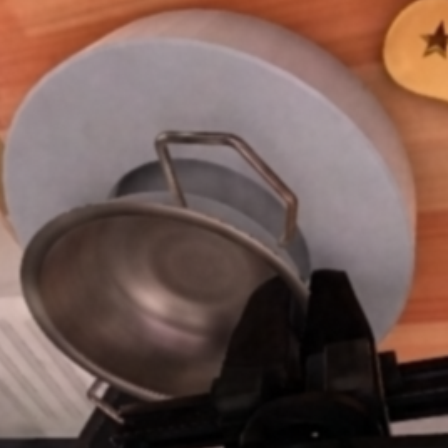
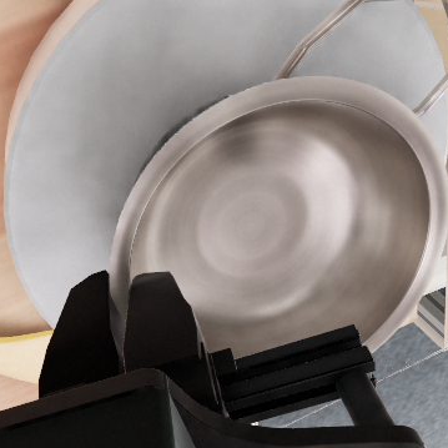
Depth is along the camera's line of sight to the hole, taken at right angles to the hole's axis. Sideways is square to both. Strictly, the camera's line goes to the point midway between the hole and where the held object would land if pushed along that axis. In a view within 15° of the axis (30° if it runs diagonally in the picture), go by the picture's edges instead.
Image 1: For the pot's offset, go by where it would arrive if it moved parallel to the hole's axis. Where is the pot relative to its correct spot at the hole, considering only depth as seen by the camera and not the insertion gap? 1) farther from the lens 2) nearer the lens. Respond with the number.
2
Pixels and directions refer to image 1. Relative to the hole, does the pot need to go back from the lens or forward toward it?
Back from the lens, 0.7 mm.
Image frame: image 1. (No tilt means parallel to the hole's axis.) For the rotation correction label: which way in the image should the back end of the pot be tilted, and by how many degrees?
Left, 4°
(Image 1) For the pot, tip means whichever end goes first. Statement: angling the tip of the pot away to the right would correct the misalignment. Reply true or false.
true
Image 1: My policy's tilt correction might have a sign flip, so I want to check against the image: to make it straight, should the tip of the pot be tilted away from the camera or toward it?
The tip should be tilted away from the camera.
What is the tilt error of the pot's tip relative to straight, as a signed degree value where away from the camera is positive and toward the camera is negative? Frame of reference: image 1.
-2°
